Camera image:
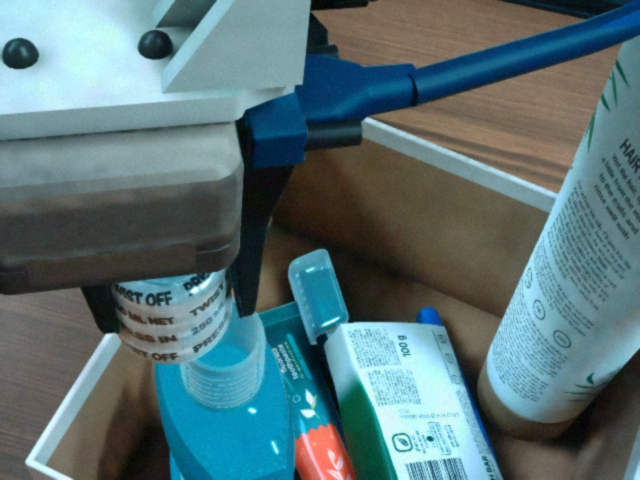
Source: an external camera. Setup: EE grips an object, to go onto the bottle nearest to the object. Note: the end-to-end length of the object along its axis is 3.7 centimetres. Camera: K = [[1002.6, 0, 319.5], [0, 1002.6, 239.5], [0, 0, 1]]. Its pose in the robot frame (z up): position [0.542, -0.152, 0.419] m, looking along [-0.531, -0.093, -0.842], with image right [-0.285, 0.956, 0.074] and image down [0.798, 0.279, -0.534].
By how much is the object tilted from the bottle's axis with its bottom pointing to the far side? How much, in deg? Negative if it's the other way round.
0

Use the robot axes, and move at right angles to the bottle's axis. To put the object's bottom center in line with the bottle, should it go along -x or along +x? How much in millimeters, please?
-x, 0.7 mm

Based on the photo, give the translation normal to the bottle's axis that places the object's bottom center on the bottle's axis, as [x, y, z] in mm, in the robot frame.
[-0.7, 14.0, 0.0]

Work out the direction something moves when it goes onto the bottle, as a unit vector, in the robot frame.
[0.00, 0.00, -1.00]

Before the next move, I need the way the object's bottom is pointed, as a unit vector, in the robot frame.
[0.00, 0.00, -1.00]

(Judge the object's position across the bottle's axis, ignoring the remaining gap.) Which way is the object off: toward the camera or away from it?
Away from the camera, 5.0 mm.

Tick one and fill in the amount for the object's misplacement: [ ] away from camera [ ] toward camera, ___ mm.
Away from camera, 5.0 mm

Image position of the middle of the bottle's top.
[221, 333]

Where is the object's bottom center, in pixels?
[173, 315]

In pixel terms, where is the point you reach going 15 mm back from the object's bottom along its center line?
[170, 289]

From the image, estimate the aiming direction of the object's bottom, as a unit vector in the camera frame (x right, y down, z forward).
[-0.08, 0.53, 0.84]

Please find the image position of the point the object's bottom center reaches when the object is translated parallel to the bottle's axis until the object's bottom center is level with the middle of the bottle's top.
[173, 320]

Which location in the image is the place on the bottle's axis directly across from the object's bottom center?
[221, 328]
